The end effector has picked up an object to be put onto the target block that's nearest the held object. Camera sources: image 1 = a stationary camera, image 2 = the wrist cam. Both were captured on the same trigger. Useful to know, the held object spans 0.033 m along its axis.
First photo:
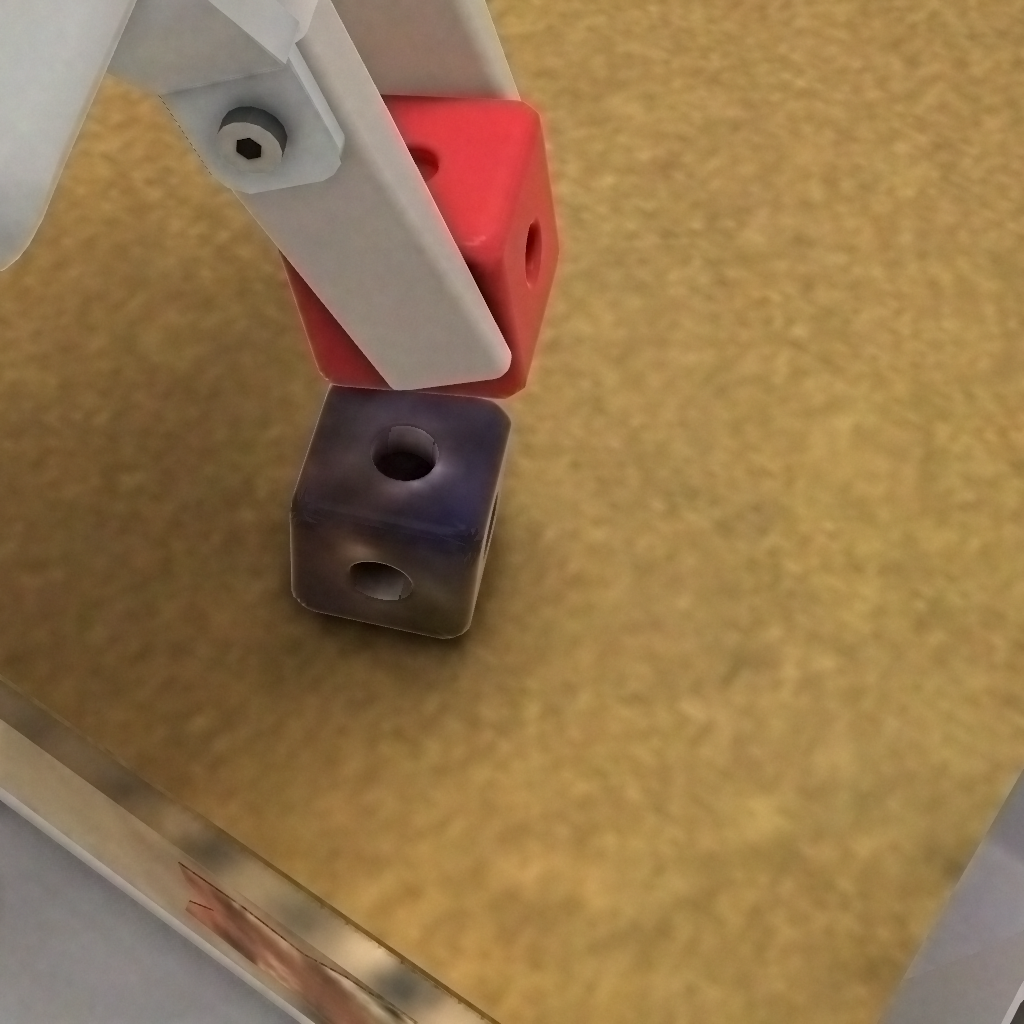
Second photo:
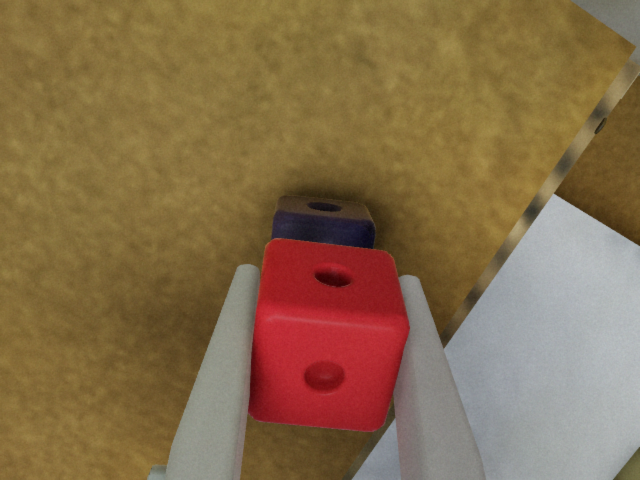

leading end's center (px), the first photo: (444, 320)
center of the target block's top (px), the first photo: (404, 451)
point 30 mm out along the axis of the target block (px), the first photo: (411, 341)
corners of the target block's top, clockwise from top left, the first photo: (337, 363), (512, 399), (476, 544), (290, 505)
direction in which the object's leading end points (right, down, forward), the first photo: [0.13, 0.59, 0.80]
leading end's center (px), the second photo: (322, 293)
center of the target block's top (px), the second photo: (319, 268)
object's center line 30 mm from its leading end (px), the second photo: (324, 368)
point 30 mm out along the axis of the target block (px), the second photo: (322, 303)
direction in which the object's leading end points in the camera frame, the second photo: [-0.01, -0.48, 0.88]
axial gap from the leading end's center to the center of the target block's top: 35.8 mm
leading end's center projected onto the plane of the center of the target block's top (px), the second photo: (319, 254)
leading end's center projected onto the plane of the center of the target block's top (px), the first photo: (432, 454)

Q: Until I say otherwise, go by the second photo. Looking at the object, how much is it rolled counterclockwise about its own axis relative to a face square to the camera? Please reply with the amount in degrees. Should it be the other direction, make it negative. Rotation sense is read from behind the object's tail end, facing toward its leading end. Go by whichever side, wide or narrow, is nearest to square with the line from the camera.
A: -10

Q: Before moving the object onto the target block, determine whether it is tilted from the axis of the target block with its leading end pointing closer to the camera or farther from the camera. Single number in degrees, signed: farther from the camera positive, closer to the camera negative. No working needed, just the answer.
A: -12

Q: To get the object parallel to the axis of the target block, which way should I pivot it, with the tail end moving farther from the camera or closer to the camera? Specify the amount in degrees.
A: closer, 12 degrees

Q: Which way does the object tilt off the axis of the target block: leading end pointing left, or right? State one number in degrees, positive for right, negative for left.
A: 1

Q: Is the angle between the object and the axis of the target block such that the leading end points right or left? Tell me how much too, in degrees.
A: right, 1 degree

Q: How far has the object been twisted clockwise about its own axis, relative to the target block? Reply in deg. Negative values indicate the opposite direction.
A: 1

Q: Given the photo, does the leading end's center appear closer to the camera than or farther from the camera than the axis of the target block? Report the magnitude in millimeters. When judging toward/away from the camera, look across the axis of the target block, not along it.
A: closer, 5.0 mm

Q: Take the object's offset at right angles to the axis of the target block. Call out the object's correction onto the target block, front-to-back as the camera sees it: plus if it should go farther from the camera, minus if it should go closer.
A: +5.0 mm

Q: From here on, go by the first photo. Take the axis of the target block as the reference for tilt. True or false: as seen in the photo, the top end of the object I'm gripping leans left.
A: True

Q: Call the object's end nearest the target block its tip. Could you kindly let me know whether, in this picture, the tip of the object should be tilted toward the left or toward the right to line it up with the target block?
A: The tip should be tilted toward the left.
